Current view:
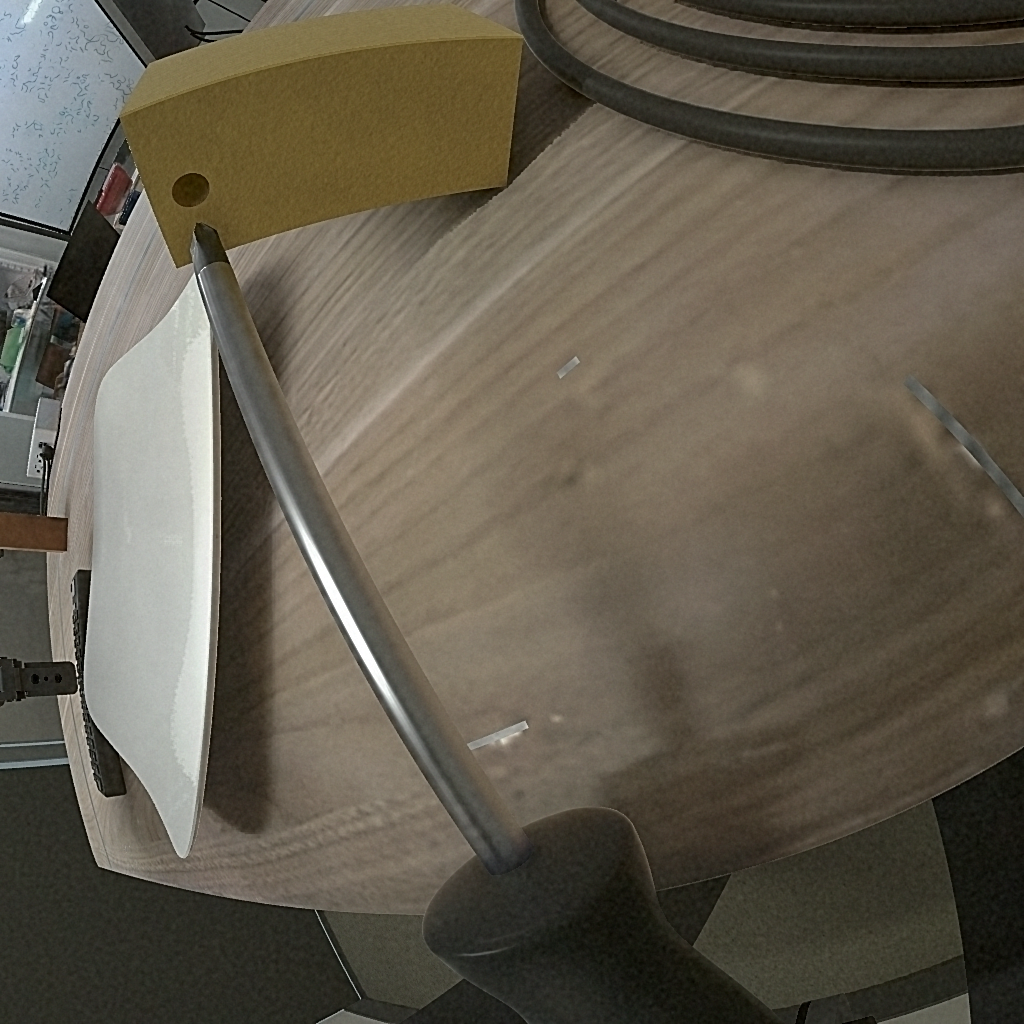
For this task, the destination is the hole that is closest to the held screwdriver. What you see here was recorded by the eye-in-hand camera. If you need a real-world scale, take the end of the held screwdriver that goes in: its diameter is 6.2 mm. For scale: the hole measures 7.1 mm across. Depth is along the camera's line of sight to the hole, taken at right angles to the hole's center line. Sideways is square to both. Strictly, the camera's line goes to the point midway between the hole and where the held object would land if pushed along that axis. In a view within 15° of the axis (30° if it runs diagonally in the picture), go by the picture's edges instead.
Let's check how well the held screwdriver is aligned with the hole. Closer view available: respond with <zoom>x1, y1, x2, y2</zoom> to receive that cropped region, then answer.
<zoom>120, 140, 310, 330</zoom>
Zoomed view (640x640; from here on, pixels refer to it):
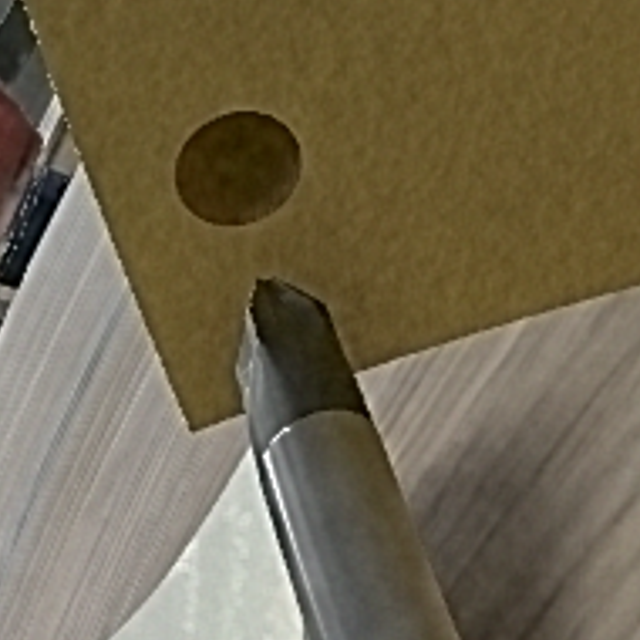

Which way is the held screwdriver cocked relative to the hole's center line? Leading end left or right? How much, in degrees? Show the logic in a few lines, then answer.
Leading end at (264, 285)
20 mm back along its center line: (344, 525)
If it were straight, that would be at (260, 499)
The difference has a component of 85.4 px right
At about 21.38 px/mm, that's 85.4 / 21.38 = 4.0 mm
Its back end leans asin(4.0 / 20) = 12° that way, so its leading end points left
Answer: 12° left

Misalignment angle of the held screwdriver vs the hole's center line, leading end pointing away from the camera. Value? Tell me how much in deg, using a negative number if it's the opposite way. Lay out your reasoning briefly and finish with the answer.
Leading end at (264, 285)
20 mm back along its center line: (344, 525)
If it were straight, that would be at (260, 499)
The difference has a component of 39.6 px farther from the camera
At about 17.75 px/mm, that's 39.6 / 17.75 = 2.2 mm
Its back end leans asin(2.2 / 20) = 6° that way, so its leading end points closer to the camera
Answer: -6

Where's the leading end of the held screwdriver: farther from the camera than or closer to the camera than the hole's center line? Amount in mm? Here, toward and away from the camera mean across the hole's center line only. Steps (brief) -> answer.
Leading end at (264, 285), hole at (238, 169)
Gap along the axis ≈ 5.1 mm
Pushed straight in, it lands at (265, 241)
Its miss has a component of 74.0 px farther from the camera
Scale that way ≈ 16.15 px/mm
Offset = 74.0 / 16.15 = 4.6 mm
Answer: 4.6 mm farther
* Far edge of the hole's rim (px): (234, 226)
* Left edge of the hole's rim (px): (174, 173)
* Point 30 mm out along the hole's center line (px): (219, 481)
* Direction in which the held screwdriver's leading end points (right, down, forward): [-0.51, -0.84, 0.17]
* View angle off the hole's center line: 25°
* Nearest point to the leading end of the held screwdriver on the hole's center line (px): (234, 210)
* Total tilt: 13°
